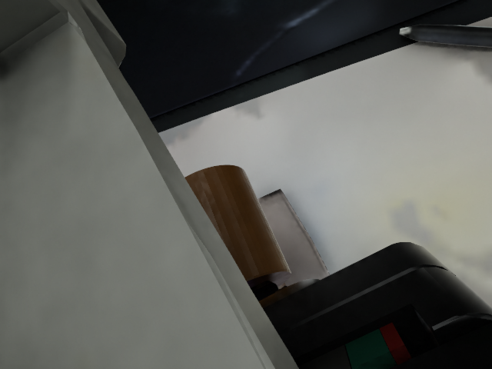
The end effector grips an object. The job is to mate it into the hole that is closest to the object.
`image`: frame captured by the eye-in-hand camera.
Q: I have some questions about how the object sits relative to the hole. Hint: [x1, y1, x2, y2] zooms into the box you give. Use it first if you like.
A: [200, 220, 320, 340]
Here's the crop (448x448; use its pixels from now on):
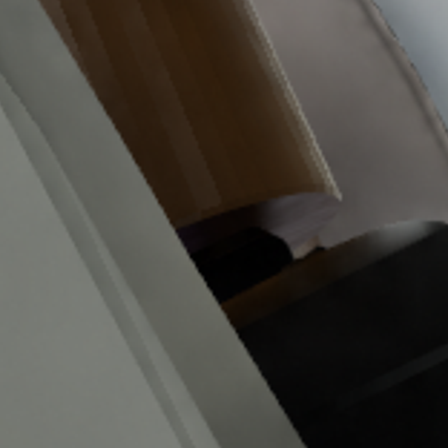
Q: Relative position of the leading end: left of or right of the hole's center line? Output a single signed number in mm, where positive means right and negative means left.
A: +3.6
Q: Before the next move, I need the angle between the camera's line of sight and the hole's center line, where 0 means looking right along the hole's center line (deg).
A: 78°
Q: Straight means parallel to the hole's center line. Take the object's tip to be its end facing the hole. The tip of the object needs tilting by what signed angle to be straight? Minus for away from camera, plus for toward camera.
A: -3°
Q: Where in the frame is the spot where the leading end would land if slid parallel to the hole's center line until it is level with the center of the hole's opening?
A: (212,253)
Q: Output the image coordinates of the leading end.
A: (215,259)
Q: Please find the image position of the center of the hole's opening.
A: (176,274)
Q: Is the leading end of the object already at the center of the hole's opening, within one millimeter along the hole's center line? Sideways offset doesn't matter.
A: yes
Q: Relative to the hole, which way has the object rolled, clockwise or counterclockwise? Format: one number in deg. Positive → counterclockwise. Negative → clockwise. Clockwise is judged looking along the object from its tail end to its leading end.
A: -9
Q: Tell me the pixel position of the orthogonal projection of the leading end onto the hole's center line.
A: (178,280)
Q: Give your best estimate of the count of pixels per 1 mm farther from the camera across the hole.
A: 2.4
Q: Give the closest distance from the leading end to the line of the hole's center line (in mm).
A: 4.0 mm
